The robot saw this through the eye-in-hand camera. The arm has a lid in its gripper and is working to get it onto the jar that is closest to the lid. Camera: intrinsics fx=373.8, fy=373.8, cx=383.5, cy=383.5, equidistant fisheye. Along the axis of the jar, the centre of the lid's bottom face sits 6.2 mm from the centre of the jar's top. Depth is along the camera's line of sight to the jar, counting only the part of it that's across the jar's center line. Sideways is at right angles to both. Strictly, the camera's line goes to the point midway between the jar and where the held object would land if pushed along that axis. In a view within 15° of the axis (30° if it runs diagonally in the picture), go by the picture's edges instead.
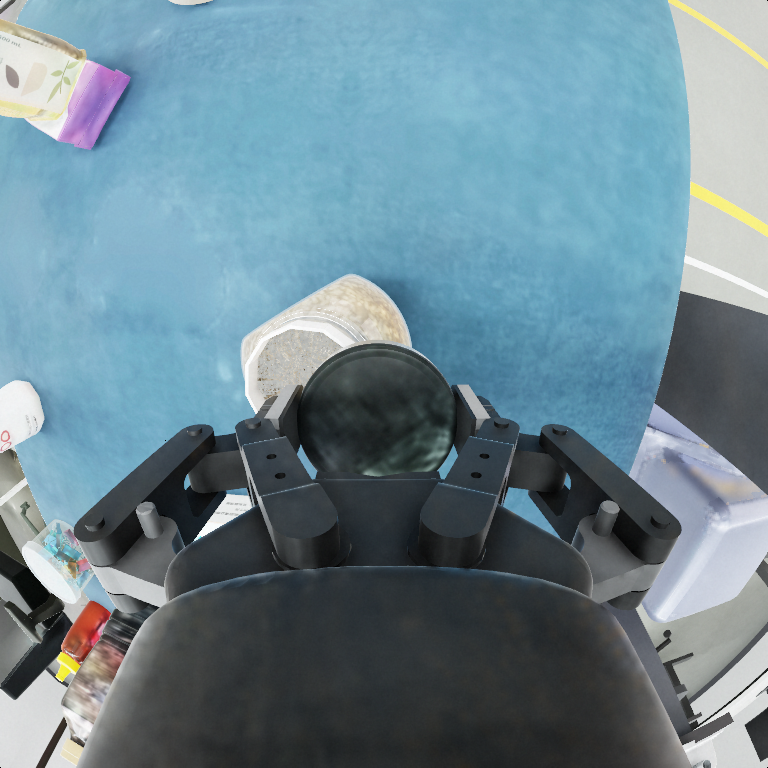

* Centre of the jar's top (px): (302, 388)
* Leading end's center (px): (377, 414)
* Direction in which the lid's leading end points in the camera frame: [-0.02, -0.22, 0.98]
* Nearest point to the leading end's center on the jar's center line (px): (299, 394)
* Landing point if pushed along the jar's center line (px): (377, 408)

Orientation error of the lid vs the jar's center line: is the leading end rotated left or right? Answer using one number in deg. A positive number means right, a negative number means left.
-1

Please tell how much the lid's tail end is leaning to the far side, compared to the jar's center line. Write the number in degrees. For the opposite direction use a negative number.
-9
